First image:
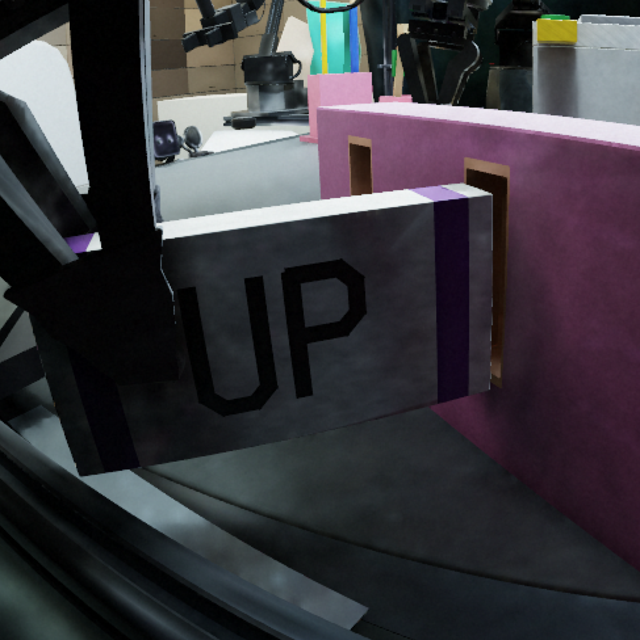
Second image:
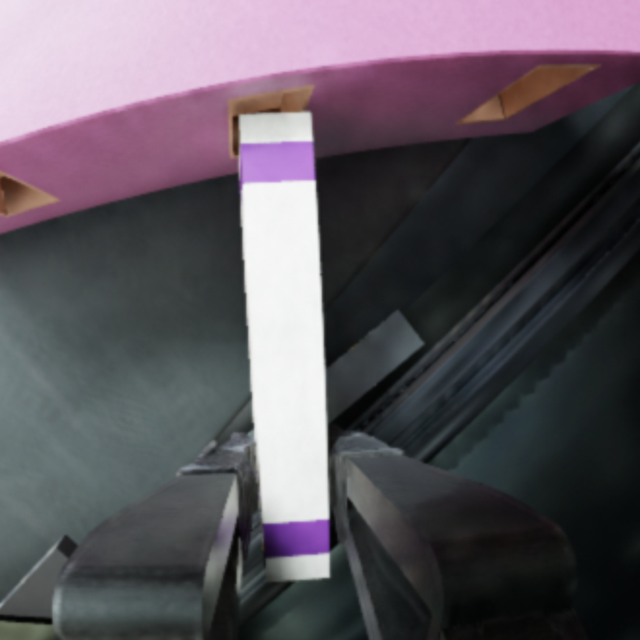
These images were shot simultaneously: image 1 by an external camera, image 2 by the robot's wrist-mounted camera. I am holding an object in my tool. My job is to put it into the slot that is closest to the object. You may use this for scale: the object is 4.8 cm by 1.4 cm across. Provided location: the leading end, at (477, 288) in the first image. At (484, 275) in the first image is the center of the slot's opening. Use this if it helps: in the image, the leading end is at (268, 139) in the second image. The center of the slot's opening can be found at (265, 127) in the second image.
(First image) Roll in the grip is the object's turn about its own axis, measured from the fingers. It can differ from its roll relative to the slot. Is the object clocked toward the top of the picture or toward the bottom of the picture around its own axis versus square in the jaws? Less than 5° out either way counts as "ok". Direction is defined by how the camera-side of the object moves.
ok
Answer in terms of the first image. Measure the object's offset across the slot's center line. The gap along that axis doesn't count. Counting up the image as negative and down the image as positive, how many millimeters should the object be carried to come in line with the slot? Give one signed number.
-2.7 mm
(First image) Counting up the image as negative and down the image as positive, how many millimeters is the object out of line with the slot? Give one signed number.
+2.7 mm
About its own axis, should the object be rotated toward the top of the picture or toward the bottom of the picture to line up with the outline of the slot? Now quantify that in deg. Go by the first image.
0°
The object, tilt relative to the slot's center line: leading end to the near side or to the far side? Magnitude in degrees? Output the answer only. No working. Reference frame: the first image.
8° to the near side
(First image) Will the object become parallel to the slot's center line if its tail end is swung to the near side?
yes
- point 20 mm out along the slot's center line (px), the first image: (411, 292)
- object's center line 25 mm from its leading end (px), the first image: (377, 308)
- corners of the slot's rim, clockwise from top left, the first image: (466, 167), (507, 177), (500, 378), (464, 355)
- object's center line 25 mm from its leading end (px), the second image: (275, 245)
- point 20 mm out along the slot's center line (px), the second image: (283, 211)
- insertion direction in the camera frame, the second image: [-0.21, -0.95, -0.22]
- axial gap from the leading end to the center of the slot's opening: 2.3 mm
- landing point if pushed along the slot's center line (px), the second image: (266, 130)
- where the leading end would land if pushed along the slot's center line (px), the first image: (485, 286)
